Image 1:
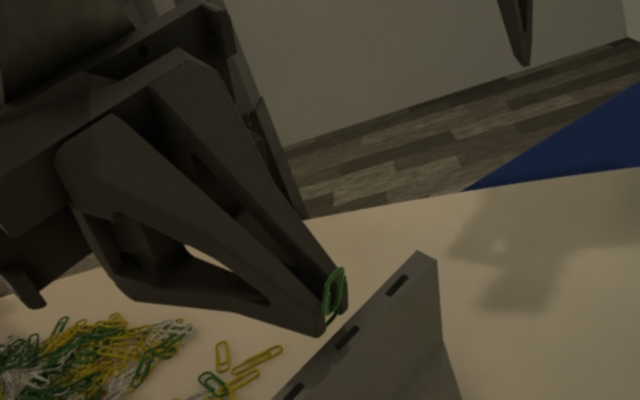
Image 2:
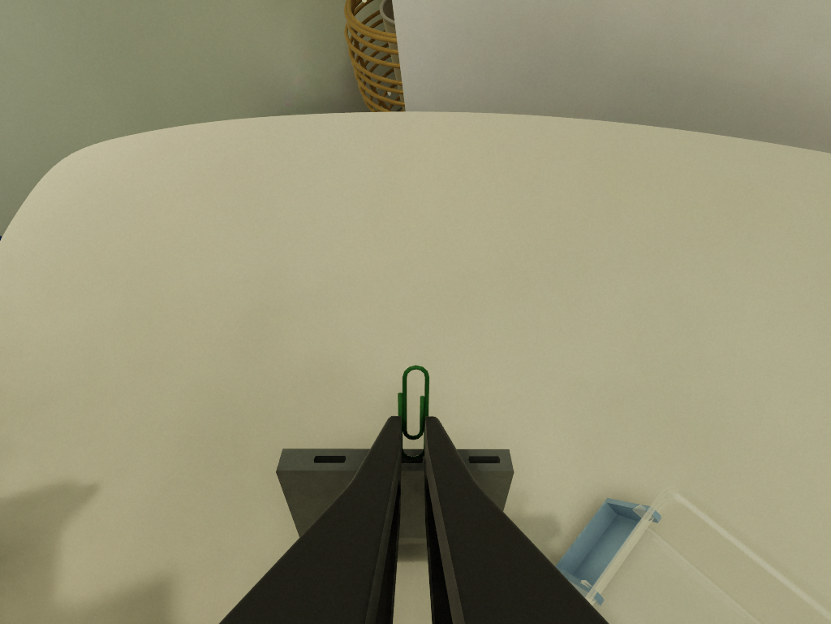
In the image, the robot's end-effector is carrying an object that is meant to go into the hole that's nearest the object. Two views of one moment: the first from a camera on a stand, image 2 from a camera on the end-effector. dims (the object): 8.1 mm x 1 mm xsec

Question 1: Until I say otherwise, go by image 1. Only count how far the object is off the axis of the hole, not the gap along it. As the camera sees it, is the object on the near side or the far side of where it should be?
the far side
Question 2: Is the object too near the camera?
No
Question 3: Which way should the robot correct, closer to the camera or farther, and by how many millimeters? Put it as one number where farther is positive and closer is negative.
-2.1 mm
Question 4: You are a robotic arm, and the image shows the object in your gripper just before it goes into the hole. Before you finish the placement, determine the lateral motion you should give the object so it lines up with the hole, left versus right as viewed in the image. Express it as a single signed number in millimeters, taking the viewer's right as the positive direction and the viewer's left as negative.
+3.7 mm
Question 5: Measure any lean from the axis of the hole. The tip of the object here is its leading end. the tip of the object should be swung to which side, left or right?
right
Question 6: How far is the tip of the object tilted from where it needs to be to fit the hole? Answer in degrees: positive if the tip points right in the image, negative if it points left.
-10.3°
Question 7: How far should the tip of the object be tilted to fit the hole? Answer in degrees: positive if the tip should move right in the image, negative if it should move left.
+10.3°
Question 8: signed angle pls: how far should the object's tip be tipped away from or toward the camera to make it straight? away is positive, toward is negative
-14.3°
